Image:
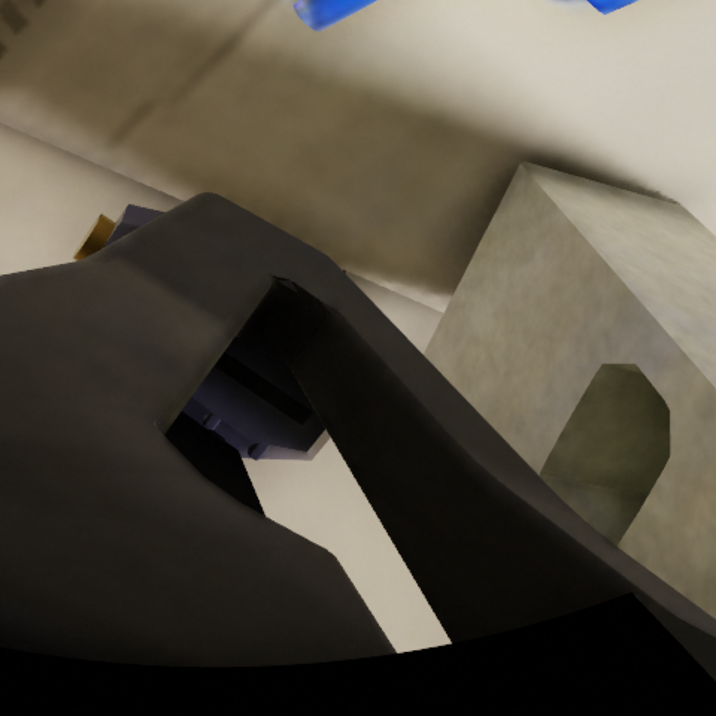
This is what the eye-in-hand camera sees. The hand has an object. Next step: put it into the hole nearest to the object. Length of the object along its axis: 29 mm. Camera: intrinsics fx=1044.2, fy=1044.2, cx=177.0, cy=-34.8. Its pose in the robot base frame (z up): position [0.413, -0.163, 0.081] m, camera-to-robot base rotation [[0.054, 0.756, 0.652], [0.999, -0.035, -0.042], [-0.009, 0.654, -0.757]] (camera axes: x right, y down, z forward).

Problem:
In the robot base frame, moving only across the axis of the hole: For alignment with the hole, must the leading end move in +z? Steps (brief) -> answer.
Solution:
Move down in the image ≈ 0.2 mm, along [0.45, -0.21, 0.87]
Move away from the camera ≈ -5.1 mm, along [0.79, -0.37, -0.49]
z: 0.2 × 0.87 + -5.1 × -0.49 = 2.7 mm
So: Yes
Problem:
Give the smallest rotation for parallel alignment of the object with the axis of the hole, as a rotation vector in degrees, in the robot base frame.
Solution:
[-19, 9, 5]
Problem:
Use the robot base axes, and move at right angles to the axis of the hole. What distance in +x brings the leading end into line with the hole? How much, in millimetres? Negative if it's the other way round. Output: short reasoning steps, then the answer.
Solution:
Move down in the image ≈ 0.2 mm, along [0.45, -0.21, 0.87]
Move away from the camera ≈ -5.1 mm, along [0.79, -0.37, -0.49]
x: 0.2 × 0.45 + -5.1 × 0.79 = -3.9 mm
So: -3.9
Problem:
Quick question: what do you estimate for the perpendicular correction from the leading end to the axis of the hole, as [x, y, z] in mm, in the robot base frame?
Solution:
[-3.9, 1.8, 2.7]
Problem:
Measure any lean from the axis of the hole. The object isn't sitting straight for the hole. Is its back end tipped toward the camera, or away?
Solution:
Away
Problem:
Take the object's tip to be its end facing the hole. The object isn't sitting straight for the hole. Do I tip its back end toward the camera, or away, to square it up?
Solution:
Toward
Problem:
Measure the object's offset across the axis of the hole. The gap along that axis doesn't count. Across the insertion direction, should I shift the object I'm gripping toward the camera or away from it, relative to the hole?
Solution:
I should shift it toward the camera.
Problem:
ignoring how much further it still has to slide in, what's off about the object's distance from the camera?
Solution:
it's too far
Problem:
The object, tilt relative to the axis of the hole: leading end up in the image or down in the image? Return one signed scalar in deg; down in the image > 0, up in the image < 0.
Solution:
21
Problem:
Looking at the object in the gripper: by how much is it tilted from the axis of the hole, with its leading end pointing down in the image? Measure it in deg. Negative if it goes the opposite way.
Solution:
21
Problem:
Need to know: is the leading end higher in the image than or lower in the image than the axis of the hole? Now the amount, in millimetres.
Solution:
0.2 mm higher
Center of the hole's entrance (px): [600, 465]
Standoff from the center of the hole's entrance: 24.5 mm
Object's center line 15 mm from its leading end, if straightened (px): [192, 378]
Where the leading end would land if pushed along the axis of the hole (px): [565, 455]
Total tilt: 22 deg
